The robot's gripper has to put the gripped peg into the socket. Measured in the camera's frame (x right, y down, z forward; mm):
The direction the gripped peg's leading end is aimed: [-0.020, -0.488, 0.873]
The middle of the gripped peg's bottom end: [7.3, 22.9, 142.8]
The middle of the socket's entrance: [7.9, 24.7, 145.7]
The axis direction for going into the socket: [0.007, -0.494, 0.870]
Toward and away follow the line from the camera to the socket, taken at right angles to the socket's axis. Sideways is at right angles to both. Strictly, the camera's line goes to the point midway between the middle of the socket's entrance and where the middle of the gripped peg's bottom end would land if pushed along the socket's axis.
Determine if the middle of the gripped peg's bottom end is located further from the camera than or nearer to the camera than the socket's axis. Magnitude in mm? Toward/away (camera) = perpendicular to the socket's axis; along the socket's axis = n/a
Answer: 3 mm nearer

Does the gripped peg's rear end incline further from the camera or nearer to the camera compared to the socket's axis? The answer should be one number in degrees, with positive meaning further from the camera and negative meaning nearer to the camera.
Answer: 0

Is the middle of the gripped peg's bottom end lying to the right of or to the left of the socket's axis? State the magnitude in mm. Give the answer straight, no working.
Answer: 0 mm

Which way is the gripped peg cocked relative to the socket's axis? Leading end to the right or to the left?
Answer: Left
